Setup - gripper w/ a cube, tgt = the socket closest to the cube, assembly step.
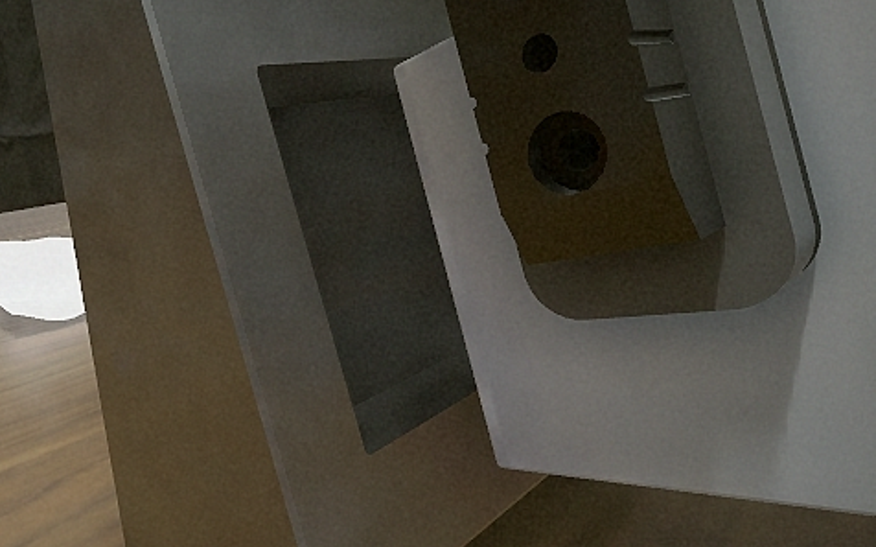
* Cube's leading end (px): (555, 227)
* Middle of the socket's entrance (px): (442, 220)
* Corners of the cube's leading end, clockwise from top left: (386, 68), (596, 56), (674, 340), (496, 469)
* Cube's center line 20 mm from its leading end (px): (703, 197)
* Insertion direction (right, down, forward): [-0.60, 0.17, 0.78]
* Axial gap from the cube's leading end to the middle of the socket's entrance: 12.3 mm
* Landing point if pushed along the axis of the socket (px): (485, 242)
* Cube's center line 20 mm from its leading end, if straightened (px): (703, 195)
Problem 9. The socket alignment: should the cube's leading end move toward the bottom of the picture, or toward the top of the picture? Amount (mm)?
Up, 5.0 mm
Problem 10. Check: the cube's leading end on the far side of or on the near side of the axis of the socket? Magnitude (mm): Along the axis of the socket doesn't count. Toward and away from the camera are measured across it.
Far side, 9.3 mm
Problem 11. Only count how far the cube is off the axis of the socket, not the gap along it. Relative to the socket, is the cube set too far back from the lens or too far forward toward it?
Too far back from the lens, 9.3 mm.
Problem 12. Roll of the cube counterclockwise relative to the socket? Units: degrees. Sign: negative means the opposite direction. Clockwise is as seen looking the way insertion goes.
-1
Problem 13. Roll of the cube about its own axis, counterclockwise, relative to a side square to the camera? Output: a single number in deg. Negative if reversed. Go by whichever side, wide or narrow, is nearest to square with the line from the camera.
+5
